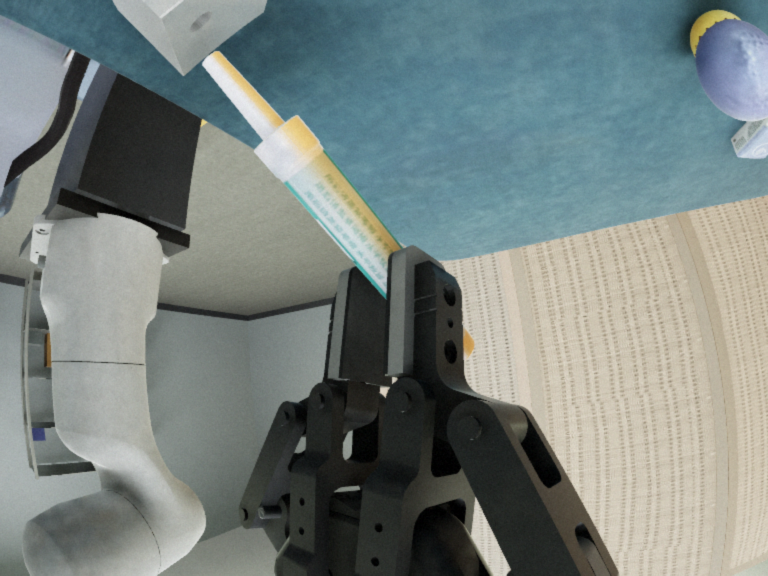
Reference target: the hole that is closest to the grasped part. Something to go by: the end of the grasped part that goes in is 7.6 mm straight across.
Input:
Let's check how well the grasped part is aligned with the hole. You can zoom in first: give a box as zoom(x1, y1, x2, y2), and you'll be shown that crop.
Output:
zoom(130, 0, 320, 190)
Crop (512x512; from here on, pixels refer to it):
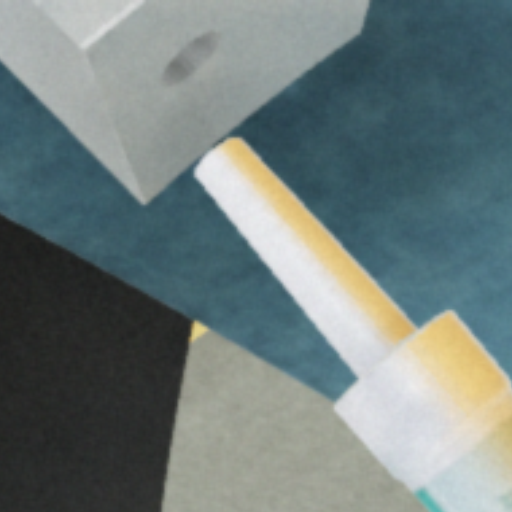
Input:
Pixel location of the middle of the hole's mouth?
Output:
x=190, y=58
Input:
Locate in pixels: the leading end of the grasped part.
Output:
x=217, y=156
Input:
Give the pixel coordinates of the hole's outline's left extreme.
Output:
x=162, y=85
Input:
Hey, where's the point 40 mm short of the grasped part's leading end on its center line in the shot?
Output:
x=451, y=427
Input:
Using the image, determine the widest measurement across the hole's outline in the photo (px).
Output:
78 px
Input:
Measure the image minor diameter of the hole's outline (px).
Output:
25 px
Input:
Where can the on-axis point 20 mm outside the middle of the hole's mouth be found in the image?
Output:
x=303, y=172
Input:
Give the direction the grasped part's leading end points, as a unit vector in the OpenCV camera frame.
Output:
[-0.58, -0.67, -0.46]
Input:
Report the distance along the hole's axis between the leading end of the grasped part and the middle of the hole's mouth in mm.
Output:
12.7 mm
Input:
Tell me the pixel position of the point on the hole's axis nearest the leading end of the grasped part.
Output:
x=261, y=129
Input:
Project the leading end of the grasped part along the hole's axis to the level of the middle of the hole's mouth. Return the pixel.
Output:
x=144, y=83
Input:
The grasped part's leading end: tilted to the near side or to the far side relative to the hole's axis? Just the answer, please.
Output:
far side
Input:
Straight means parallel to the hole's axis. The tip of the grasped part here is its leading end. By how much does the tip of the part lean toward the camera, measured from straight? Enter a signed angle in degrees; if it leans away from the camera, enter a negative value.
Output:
-3°
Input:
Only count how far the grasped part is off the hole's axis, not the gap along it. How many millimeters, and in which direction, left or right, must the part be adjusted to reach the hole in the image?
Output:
5.3 mm, right
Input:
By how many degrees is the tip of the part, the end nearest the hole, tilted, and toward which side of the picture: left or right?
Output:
3° to the right
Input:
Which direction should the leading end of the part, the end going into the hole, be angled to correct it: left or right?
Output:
left
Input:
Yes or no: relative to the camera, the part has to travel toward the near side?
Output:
No
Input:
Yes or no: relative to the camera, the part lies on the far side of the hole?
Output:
No
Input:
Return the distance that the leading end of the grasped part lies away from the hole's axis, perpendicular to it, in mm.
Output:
6.8 mm
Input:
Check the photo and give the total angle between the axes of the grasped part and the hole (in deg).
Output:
4°
